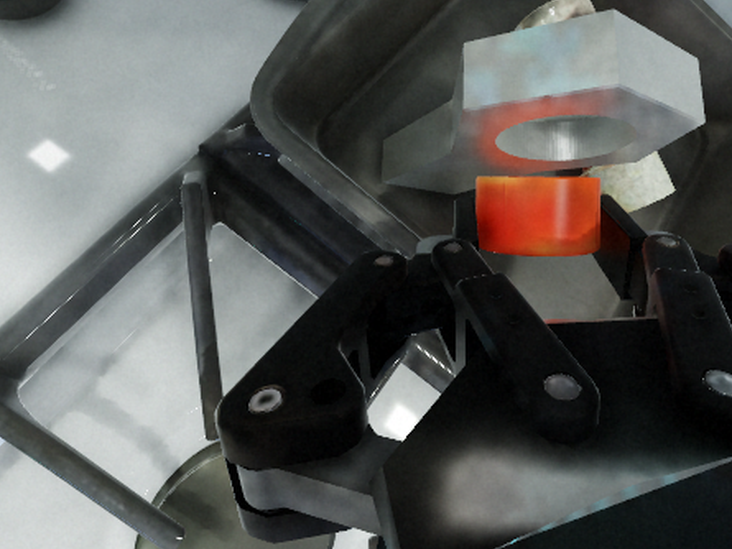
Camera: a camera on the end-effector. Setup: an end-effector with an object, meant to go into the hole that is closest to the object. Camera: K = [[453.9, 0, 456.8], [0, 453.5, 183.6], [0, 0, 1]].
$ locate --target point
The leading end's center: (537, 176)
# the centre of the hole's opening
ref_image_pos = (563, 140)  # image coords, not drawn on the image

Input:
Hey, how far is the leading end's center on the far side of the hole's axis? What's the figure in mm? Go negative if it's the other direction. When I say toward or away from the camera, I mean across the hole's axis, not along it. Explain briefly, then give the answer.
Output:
Leading end at (537, 176), hole at (563, 140)
Gap along the axis ≈ 7.9 mm
Pushed straight in, it lands at (536, 155)
Its miss has a component of 13.4 px to the far side
Scale that way ≈ 0.91 px/mm
Offset = 13.4 / 0.91 = 14.7 mm
Answer: 14.7

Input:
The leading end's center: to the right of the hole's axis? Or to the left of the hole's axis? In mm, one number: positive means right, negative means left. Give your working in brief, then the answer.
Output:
Leading end at (537, 176), hole at (563, 140)
Gap along the axis ≈ 7.9 mm
Pushed straight in, it lands at (536, 155)
Its miss has a component of 27.7 px left
Scale that way ≈ 3.02 px/mm
Offset = 27.7 / 3.02 = 9.2 mm
Answer: -9.2

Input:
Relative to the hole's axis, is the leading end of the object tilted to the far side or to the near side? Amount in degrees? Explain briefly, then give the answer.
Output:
If it were straight, the object would be seen about 76° from end-on
It's seen about 90° from end-on
Its rear end leans 90 - 76 = 14° to the far side, so its leading end points to the near side
Answer: Near side, 14 degrees

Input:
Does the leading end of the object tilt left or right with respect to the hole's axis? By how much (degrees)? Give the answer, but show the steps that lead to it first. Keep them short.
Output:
Leading end at (537, 176)
20 mm back along its center line: (536, 233)
If it were straight, that would be at (538, 233)
The difference has a component of 2.5 px left
At about 2.92 px/mm, that's 2.5 / 2.92 = 0.9 mm
Its rear end leans asin(0.9 / 20) = 3° that way, so its leading end points right
Answer: Right, 3 degrees

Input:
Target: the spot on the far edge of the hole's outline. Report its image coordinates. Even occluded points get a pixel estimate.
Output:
(562, 160)

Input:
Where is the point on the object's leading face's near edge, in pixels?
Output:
(534, 177)

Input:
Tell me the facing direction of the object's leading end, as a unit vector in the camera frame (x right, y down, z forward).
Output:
[0.01, -1.00, -0.02]
